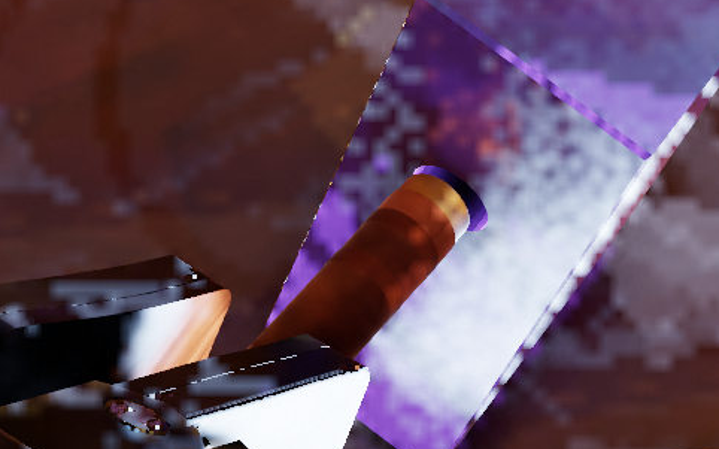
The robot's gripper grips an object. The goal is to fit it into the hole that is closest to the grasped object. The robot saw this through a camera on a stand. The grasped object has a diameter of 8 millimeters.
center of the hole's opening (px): (450, 198)
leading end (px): (438, 202)
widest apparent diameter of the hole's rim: 90 px
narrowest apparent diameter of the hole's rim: 43 px
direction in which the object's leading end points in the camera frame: [0.59, -0.59, 0.55]
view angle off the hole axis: 61°
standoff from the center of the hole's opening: 2.2 mm
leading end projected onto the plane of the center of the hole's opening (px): (451, 187)
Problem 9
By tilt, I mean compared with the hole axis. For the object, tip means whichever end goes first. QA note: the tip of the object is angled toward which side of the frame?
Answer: Right
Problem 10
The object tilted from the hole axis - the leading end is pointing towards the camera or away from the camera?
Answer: away
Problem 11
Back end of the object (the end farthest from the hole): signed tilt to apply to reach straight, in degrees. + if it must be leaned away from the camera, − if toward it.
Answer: 4°
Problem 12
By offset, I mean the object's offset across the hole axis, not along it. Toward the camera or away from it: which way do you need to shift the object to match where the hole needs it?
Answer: Away
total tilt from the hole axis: 5°
